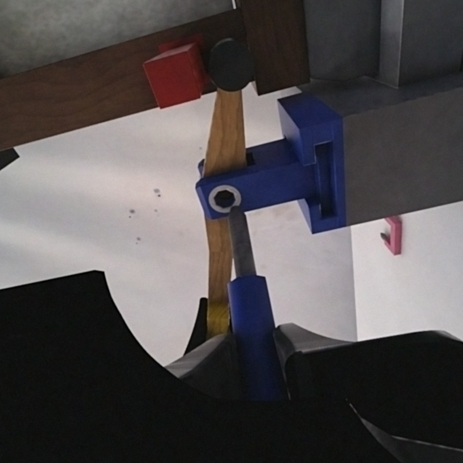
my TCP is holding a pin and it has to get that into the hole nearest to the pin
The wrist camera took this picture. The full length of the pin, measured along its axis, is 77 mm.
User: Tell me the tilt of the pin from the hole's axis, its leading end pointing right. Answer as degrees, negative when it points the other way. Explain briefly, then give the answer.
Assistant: Leading end at [235, 208]
50 mm back along its center line: [254, 327]
If it were straight, that would be at [247, 301]
The difference has a component of 6.2 px right
At about 3.18 px/mm, that's 6.2 / 3.18 = 1.9 mm
Its tail end leans asin(1.9 / 50) = 2° that way, so its leading end points left
So: -2
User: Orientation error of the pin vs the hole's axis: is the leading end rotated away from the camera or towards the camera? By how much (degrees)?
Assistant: towards, 21°
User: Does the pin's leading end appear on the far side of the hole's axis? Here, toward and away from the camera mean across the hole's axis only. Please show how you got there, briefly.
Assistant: Leading end at [235, 208], hole at [224, 199]
Gap along the axis ≈ 9.9 mm
Pushed straight in, it lands at [234, 196]
Its miss has a component of 1.8 px towards the camera
Scale that way ≈ 1.83 px/mm
Offset = 1.8 / 1.83 = 1.0 mm
So: no
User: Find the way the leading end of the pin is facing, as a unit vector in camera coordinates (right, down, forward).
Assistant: [-0.13, -0.81, 0.58]
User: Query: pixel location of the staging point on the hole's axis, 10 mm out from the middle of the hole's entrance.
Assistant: [225, 211]
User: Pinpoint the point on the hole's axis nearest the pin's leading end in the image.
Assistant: [225, 210]
